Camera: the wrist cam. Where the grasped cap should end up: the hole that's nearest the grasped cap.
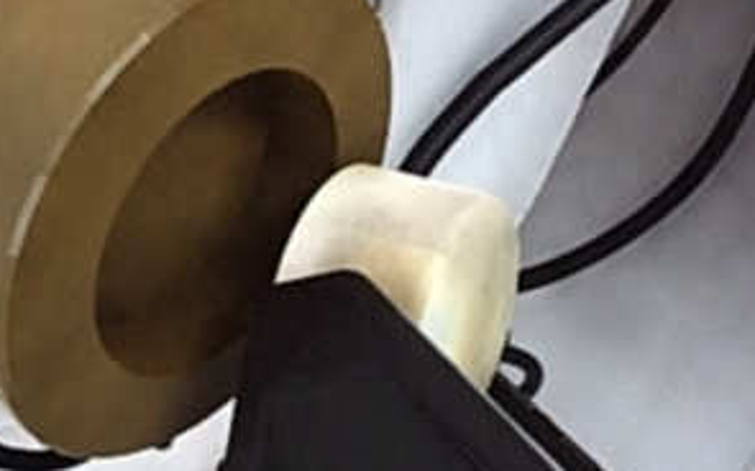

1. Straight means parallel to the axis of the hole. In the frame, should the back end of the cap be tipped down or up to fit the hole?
down
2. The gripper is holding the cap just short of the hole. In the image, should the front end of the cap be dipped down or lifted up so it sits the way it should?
up
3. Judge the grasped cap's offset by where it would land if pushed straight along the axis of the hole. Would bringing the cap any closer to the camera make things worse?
No
